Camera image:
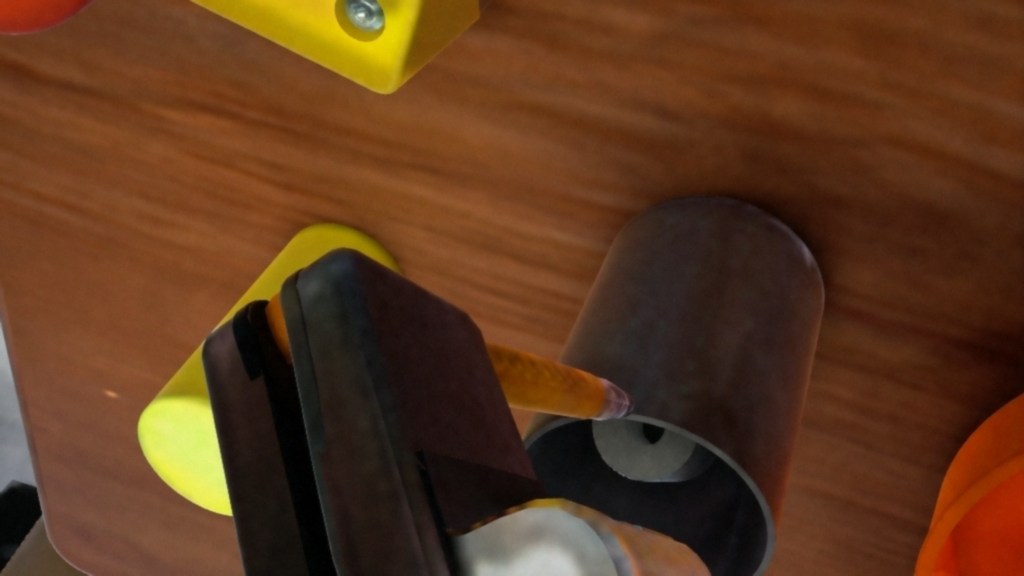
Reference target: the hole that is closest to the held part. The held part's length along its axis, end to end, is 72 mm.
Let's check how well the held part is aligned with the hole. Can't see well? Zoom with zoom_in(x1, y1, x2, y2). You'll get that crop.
zoom_in(530, 226, 880, 576)
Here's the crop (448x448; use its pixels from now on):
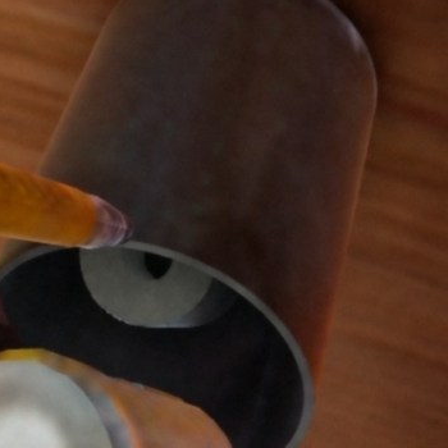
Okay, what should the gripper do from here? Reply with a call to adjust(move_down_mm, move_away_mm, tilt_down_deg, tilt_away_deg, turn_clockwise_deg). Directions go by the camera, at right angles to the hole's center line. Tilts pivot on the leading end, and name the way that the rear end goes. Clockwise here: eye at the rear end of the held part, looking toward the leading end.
adjust(2.2, 6.0, 1, -5, 0)
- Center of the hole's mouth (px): [146, 253]
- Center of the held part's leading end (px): [119, 229]
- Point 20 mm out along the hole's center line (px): [98, 245]
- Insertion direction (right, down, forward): [0.39, 0.16, 0.91]
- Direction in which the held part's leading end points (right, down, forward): [0.47, 0.18, 0.87]
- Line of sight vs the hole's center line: 16°
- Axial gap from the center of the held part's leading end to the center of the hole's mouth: 32 mm
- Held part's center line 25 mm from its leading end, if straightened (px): [37, 211]
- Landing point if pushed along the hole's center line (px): [194, 245]
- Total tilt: 5°
